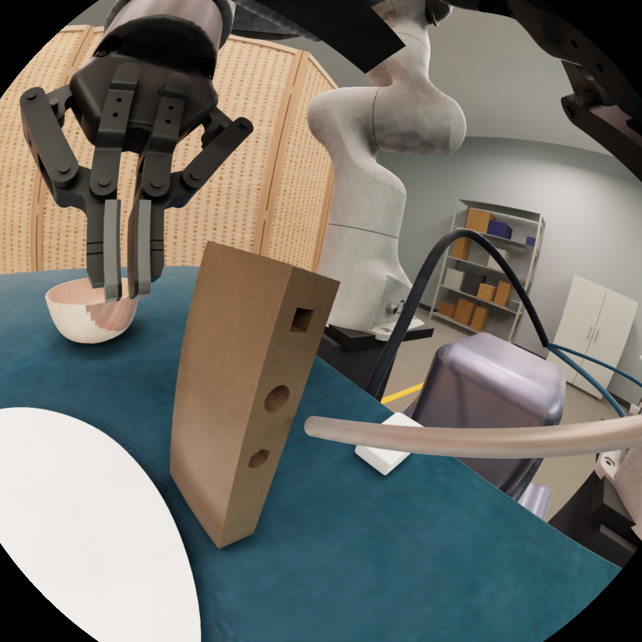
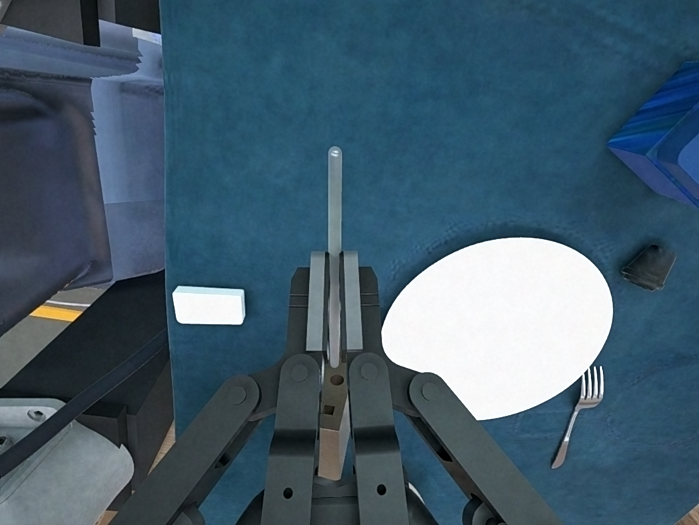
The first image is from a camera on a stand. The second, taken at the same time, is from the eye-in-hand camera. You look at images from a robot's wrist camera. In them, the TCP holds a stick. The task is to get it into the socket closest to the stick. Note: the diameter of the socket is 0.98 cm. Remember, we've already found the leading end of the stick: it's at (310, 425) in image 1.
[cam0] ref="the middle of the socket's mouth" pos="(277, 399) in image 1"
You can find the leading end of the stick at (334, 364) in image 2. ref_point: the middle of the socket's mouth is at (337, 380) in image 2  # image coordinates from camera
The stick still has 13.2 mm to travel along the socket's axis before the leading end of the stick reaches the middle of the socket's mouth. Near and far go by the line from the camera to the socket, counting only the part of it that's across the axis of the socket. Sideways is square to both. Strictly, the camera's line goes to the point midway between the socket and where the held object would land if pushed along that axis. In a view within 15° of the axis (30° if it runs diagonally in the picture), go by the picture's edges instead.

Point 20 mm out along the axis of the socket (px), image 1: (325, 437)
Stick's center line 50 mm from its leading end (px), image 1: (500, 443)
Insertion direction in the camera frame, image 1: [-0.72, -0.34, 0.61]
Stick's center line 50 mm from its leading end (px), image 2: (334, 336)
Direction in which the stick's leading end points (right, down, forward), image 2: [-0.04, 0.55, 0.83]
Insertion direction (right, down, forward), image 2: [-0.01, 0.89, 0.46]
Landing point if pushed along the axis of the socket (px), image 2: (334, 378)
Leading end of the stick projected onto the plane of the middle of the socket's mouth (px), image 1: (280, 401)
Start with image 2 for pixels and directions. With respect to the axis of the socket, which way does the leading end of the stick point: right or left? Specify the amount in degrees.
0°
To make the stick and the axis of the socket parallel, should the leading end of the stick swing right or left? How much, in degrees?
0°
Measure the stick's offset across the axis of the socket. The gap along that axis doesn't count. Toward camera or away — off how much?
2 mm away from the camera.
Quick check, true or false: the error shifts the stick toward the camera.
False
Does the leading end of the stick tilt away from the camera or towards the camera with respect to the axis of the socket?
Away
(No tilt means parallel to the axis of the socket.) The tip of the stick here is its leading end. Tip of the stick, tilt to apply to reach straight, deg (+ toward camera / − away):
29°
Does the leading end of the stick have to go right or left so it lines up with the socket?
Right
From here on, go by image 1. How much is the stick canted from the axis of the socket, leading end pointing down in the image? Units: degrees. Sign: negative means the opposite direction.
19
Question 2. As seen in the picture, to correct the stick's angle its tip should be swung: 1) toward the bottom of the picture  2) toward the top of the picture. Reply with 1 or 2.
2
